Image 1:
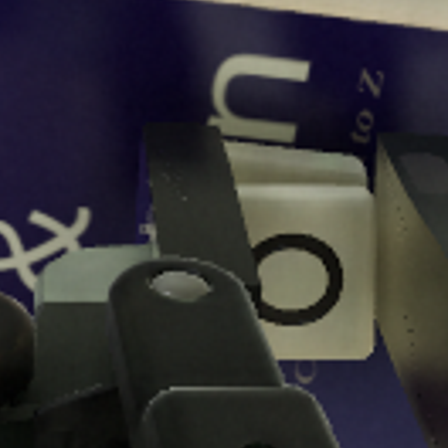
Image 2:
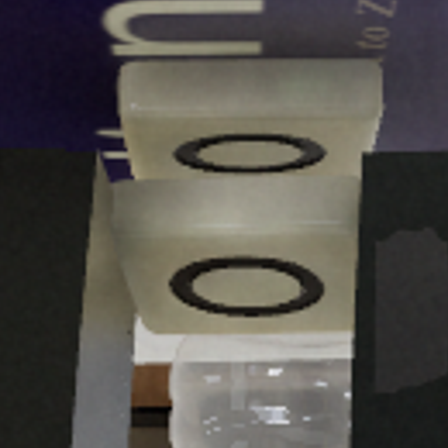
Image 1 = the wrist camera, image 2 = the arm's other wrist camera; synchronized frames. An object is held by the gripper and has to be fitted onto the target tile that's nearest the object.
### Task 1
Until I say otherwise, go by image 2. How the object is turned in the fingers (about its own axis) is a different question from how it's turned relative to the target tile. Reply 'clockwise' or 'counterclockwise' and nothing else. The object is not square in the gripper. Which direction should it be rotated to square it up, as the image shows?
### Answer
clockwise
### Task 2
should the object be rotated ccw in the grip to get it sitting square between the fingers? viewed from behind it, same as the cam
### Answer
no
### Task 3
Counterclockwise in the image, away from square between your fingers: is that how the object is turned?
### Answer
Yes
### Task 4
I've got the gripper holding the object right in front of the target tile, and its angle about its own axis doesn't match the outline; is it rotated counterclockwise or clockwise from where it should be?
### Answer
It's rotated 8° counterclockwise from where it should be.
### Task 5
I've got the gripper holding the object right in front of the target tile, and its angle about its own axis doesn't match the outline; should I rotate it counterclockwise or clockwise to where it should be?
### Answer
Rotate it 8° clockwise.
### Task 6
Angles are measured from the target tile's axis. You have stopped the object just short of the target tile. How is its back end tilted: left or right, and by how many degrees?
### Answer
Left, 3°
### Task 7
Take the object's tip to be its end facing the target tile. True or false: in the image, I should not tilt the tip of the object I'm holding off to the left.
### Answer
False
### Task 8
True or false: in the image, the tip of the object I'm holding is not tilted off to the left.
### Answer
True
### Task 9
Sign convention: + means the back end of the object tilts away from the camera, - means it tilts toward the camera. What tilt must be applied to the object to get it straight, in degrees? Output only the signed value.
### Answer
+12
